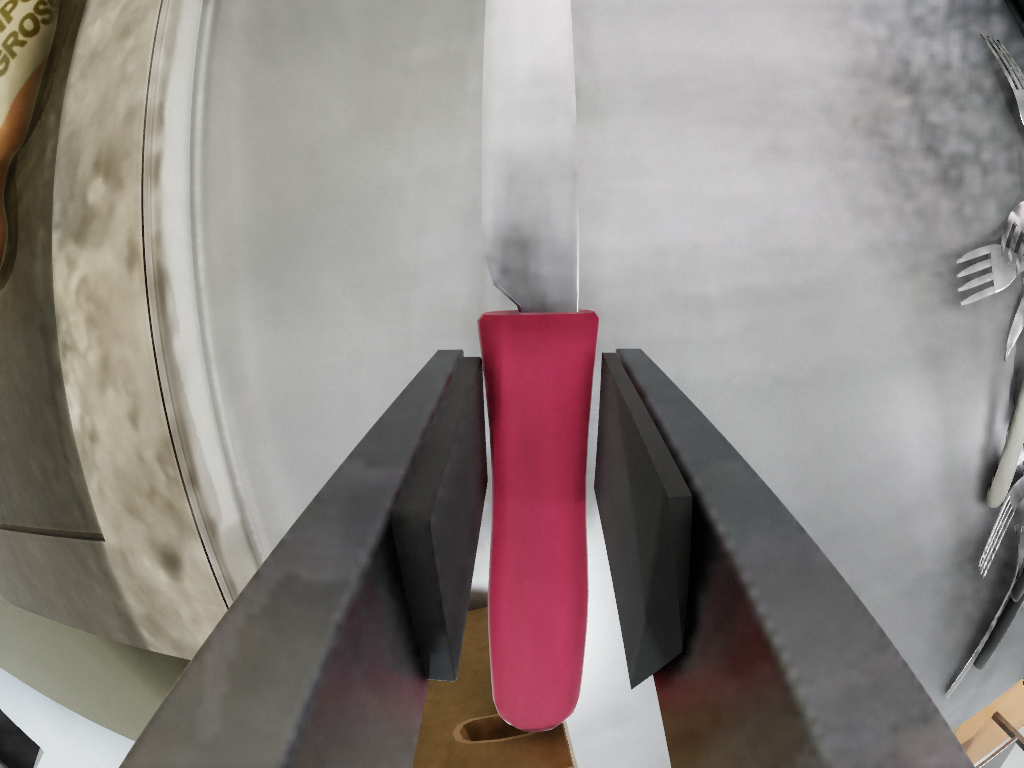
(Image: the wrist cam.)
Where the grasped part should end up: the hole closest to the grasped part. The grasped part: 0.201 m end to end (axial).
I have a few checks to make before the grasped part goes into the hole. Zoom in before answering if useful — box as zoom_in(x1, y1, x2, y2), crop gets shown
zoom_in(310, 388, 690, 768)
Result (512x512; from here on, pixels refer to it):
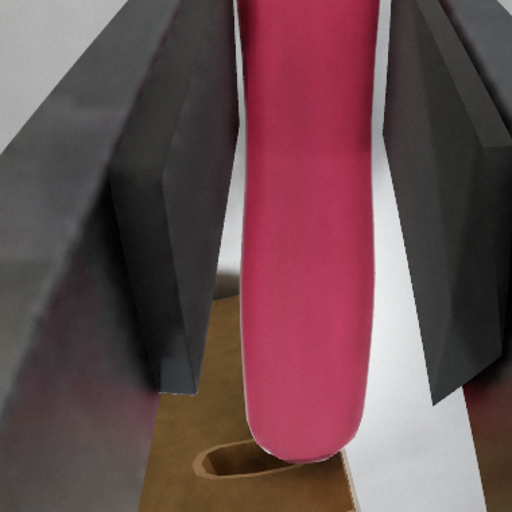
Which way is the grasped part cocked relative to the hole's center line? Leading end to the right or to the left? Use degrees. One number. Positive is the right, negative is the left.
-10
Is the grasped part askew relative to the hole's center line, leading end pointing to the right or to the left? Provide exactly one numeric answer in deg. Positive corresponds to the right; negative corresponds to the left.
-10
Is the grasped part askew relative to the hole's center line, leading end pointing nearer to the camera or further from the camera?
Further
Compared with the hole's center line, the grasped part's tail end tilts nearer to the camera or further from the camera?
Nearer
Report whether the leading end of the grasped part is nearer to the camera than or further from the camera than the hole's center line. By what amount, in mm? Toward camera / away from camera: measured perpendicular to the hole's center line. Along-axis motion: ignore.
Nearer, 7 mm
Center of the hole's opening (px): (255, 456)
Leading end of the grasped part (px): (304, 453)
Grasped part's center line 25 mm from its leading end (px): (307, 376)
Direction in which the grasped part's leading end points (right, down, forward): [0.02, 0.96, 0.28]
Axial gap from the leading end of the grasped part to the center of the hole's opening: 3 mm
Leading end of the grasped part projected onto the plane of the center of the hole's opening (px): (308, 464)
